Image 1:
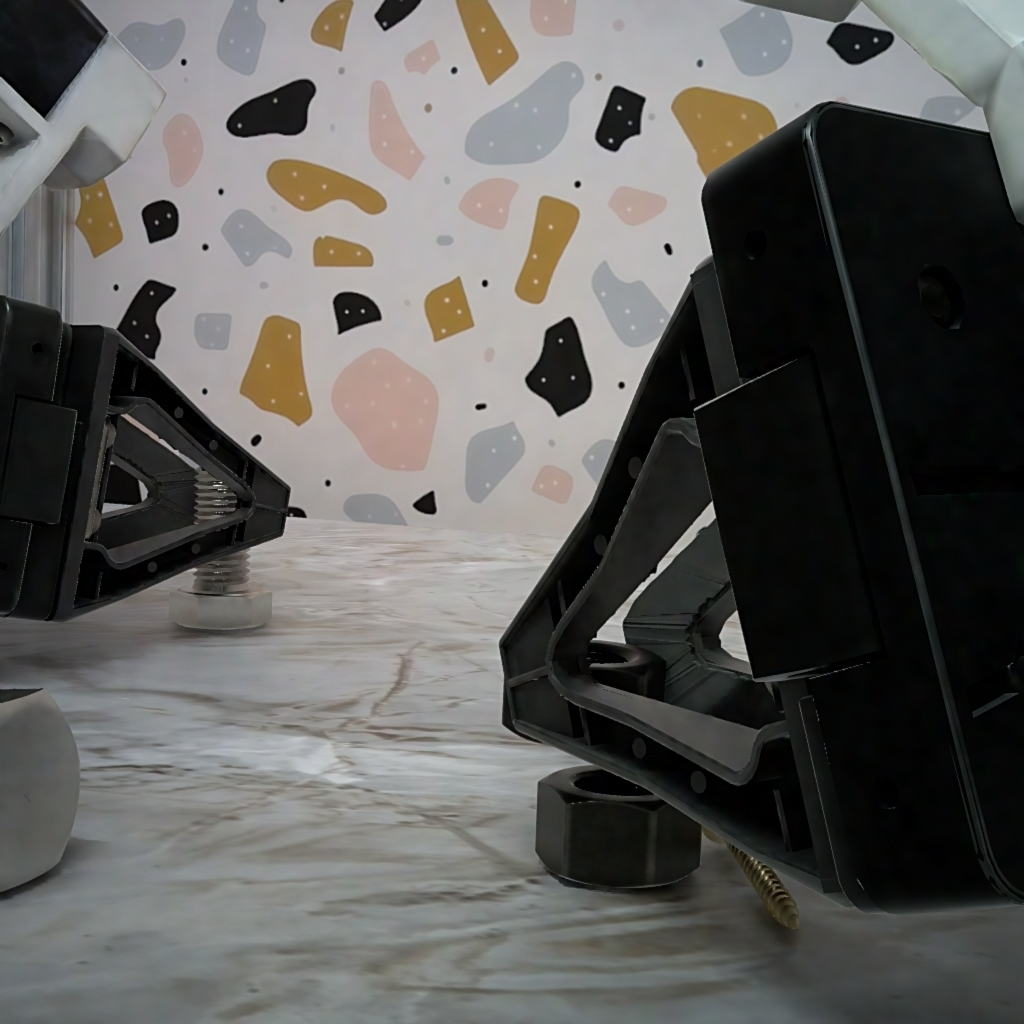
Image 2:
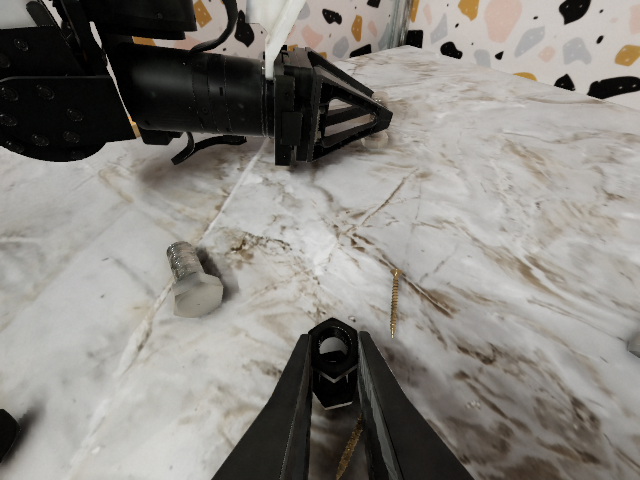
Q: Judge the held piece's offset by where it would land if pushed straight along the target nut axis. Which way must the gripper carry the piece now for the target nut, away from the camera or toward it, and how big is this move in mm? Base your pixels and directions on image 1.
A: Toward the camera, 6.8 mm.

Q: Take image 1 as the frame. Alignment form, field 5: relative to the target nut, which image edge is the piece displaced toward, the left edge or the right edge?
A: Left edge

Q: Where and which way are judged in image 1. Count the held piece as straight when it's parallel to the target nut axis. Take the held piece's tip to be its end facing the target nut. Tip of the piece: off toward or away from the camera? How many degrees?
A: Away, 2°

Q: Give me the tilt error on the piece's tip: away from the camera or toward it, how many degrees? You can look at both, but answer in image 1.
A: Away from the camera, 2°
